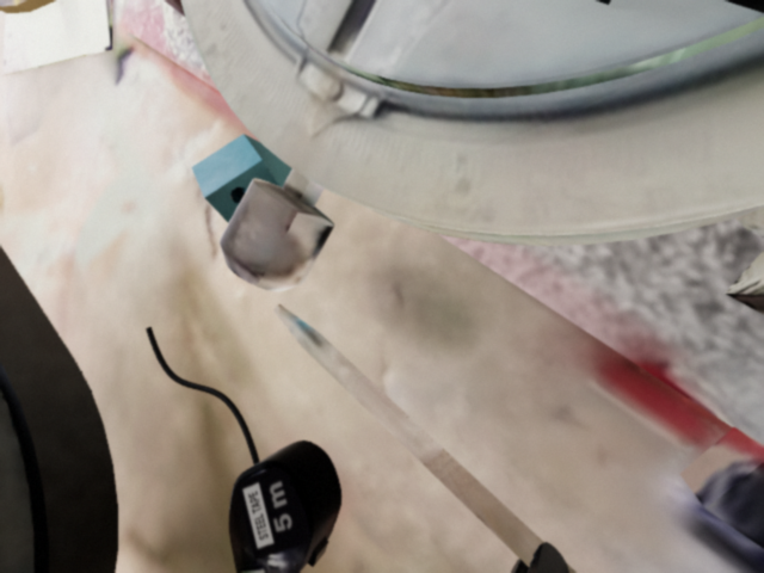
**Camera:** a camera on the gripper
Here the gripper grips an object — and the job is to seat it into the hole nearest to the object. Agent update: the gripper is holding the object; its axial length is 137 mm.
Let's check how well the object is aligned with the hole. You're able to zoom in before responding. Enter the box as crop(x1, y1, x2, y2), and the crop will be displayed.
crop(90, 150, 370, 430)
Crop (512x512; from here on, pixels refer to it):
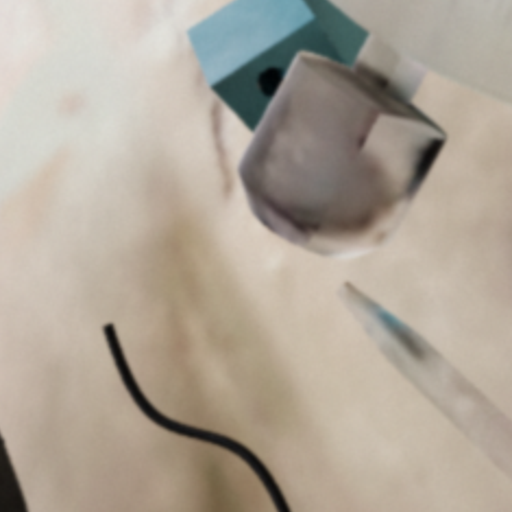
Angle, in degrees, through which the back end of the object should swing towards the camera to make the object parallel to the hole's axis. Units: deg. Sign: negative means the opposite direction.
14
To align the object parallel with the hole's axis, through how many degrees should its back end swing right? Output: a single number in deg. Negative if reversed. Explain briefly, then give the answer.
Leading end at (342, 288)
50 mm back along its center line: (504, 443)
If it were straight, that would be at (432, 473)
The difference has a component of 79.7 px right
At about 5.44 px/mm, that's 79.7 / 5.44 = 14.7 mm
Its back end leans asin(14.7 / 50) = 17° that way, so its leading end points left
Answer: -17
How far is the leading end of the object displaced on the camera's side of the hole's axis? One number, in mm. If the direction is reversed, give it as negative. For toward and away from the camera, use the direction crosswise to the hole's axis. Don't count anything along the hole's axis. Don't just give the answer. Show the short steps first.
Leading end at (342, 288), hole at (274, 82)
Gap along the axis ≈ 80.7 mm
Pushed straight in, it lands at (256, 110)
Its miss has a component of 19.1 px away from the camera
Scale that way ≈ 3.13 px/mm
Offset = 19.1 / 3.13 = 6.1 mm
Answer: -6.1
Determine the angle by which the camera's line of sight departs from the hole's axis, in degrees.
30°
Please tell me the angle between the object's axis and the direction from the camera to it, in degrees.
62°
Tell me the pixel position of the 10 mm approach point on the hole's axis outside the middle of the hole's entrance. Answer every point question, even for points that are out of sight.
(283, 99)
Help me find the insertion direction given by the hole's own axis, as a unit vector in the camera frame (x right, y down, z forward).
[-0.49, -0.62, 0.61]
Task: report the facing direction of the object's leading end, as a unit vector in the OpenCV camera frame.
[-0.74, -0.59, 0.32]
